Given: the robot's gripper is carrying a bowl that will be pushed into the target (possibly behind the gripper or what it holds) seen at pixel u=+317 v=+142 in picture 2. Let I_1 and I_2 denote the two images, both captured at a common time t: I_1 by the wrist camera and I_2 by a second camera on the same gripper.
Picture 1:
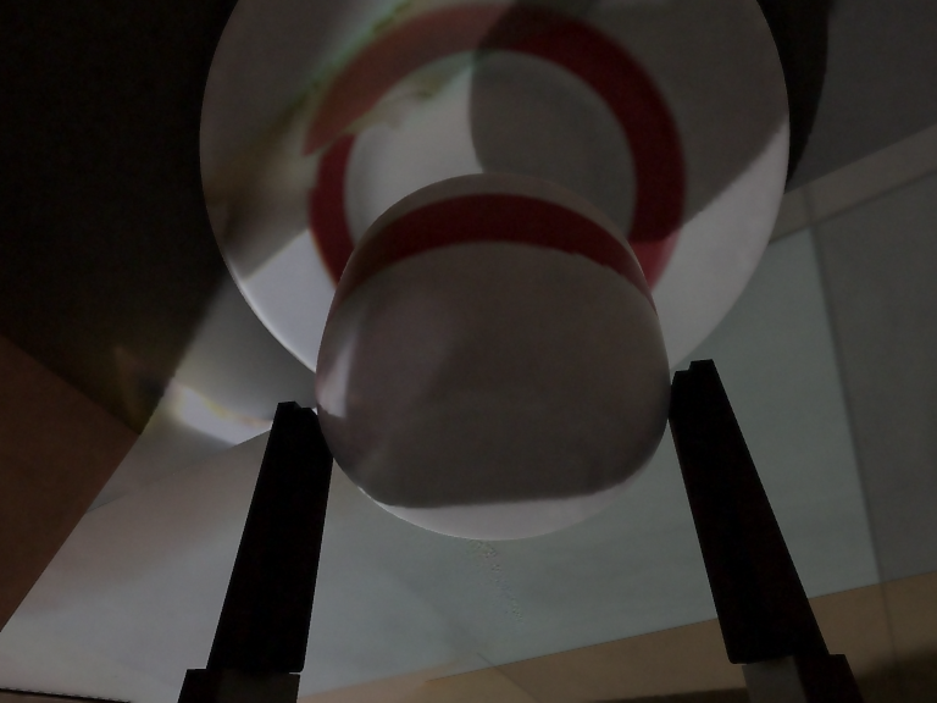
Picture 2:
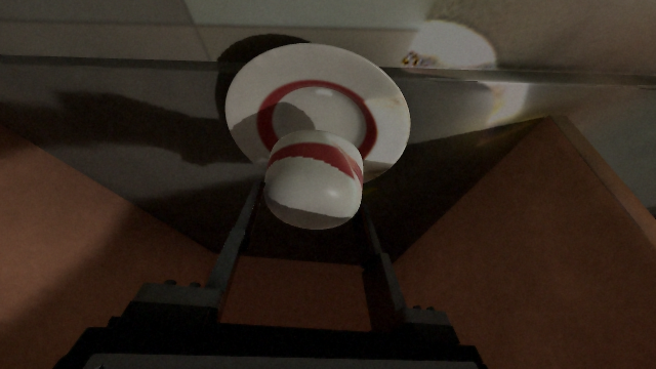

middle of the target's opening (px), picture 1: [489, 235]
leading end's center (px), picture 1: [490, 318]
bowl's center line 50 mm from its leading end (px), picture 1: [489, 470]
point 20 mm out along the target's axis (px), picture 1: [489, 267]
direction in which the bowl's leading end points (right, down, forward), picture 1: [0.04, -0.62, 0.78]
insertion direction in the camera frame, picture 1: [0.02, -0.61, 0.79]
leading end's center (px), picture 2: [316, 164]
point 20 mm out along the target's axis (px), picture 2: [314, 157]
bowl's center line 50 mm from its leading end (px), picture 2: [310, 218]
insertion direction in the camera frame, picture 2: [0.08, -0.83, 0.55]
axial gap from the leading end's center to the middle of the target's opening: 33.1 mm
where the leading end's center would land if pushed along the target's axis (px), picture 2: [320, 137]
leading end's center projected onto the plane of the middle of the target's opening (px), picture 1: [489, 258]
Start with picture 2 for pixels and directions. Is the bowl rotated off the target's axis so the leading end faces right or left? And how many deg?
left, 1.2 degrees
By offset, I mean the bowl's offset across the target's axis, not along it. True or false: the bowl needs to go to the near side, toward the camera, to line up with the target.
False
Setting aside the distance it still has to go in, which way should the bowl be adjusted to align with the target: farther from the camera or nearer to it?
Farther
